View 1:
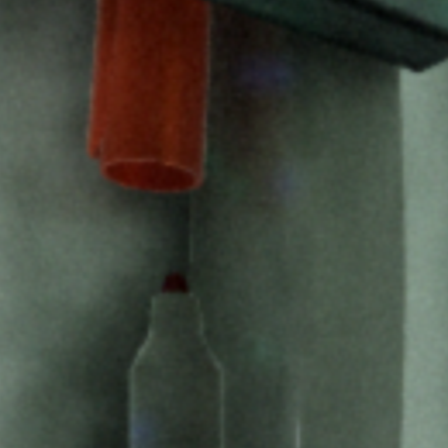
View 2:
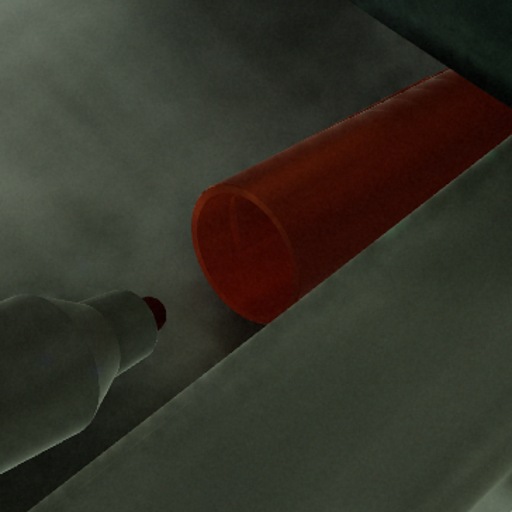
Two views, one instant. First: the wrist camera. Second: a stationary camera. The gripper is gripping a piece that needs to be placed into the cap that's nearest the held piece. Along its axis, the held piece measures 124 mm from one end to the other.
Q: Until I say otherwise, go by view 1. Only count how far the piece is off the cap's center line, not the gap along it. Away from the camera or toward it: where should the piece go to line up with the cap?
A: Away from it
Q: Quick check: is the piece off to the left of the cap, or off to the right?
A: It's off to the right.
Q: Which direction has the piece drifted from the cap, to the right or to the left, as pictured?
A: It has drifted to the right.
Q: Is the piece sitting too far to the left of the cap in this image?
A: No
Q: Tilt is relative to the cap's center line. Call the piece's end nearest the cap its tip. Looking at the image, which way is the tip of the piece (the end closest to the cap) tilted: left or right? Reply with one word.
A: left
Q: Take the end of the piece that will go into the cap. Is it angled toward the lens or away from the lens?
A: Away from the lens
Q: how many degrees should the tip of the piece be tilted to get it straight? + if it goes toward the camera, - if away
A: +6°
